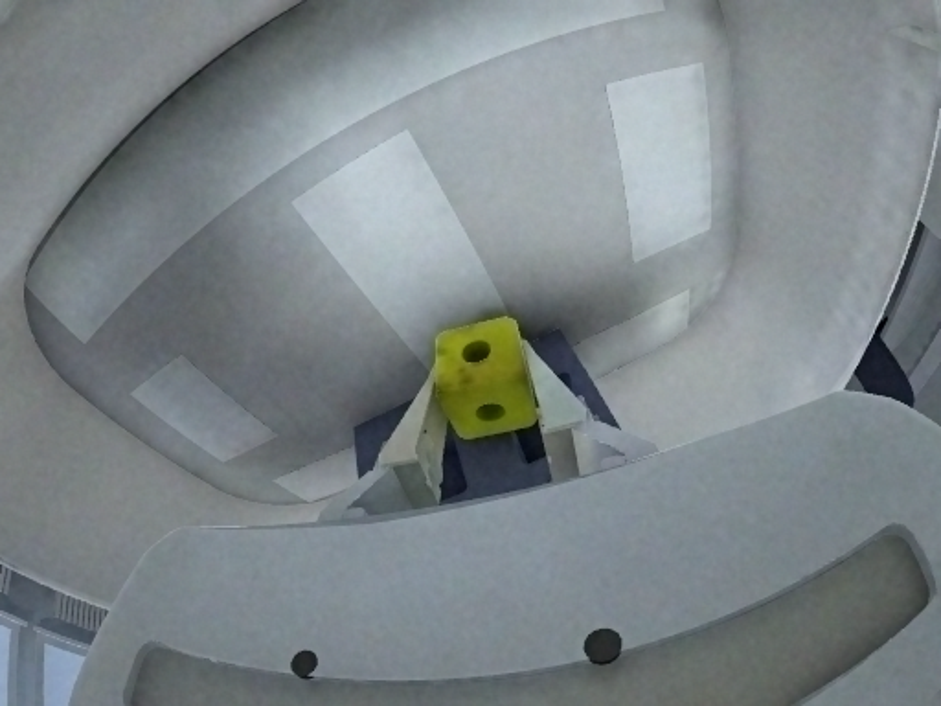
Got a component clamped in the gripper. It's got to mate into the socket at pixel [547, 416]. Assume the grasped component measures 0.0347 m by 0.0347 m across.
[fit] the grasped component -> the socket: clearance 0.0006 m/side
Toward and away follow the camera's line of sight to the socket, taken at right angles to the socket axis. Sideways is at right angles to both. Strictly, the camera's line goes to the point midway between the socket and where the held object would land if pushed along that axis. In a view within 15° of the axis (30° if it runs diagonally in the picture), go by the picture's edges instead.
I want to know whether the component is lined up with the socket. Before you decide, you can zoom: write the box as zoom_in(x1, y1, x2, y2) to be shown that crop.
zoom_in(390, 290, 650, 550)
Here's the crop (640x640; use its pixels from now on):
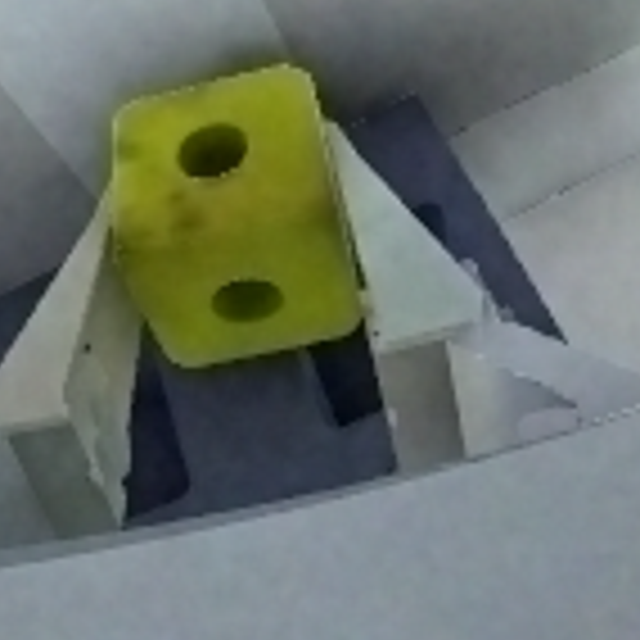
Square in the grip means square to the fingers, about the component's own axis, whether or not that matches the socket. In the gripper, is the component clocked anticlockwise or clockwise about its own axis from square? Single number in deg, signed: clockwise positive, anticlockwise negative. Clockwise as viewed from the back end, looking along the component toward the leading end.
2
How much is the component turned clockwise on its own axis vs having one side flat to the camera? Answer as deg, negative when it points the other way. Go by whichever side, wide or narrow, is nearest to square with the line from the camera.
11
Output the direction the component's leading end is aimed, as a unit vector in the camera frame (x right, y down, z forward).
[0.26, 0.66, 0.70]
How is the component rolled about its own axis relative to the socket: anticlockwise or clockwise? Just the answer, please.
clockwise
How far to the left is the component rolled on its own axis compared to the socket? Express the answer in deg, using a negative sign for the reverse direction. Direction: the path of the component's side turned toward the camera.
11
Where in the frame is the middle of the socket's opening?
[386, 310]
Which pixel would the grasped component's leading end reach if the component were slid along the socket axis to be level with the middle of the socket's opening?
[275, 302]
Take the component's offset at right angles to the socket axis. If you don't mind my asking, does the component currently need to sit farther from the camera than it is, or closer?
closer
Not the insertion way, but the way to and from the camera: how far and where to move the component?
13.6 mm closer to the camera
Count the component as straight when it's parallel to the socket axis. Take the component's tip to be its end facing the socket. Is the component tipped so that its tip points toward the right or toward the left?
Its tip points toward the left.
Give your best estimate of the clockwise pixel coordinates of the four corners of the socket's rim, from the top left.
[268, 278], [435, 197], [517, 343], [328, 434]
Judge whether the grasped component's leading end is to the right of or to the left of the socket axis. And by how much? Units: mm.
17.2 mm left
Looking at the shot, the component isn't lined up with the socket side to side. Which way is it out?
Left
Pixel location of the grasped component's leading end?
[260, 277]
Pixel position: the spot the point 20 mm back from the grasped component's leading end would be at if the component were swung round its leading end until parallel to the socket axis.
[221, 215]
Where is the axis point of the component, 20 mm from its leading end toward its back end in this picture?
[234, 209]
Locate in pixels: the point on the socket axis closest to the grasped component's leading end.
[374, 284]
